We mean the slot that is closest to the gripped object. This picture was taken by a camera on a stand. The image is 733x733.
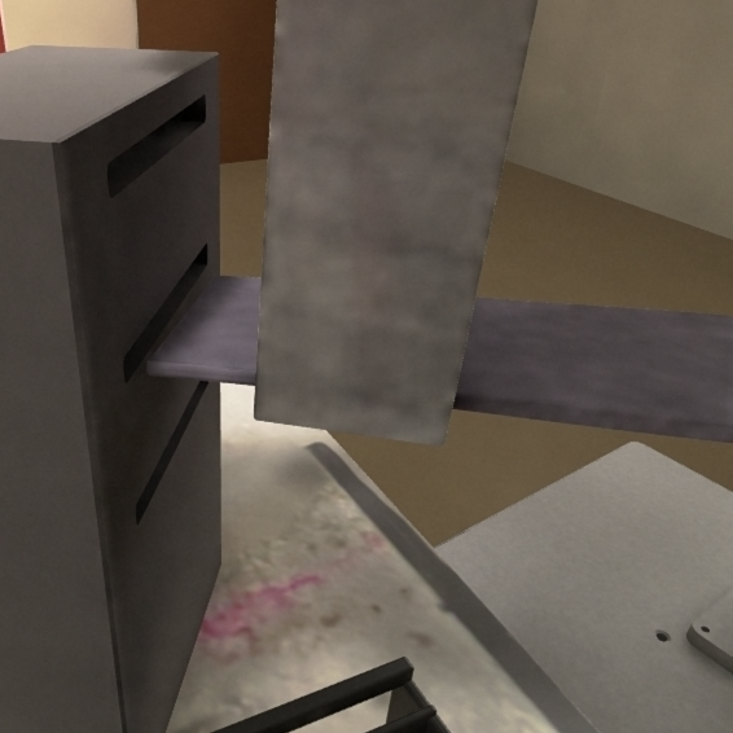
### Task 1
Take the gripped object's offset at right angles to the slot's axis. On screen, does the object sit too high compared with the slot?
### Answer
No
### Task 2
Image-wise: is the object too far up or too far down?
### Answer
Too far down
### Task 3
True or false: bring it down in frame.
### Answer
False
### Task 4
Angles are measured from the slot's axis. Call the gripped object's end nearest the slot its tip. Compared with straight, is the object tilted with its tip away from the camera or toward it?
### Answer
It's tilted with its tip toward the camera.
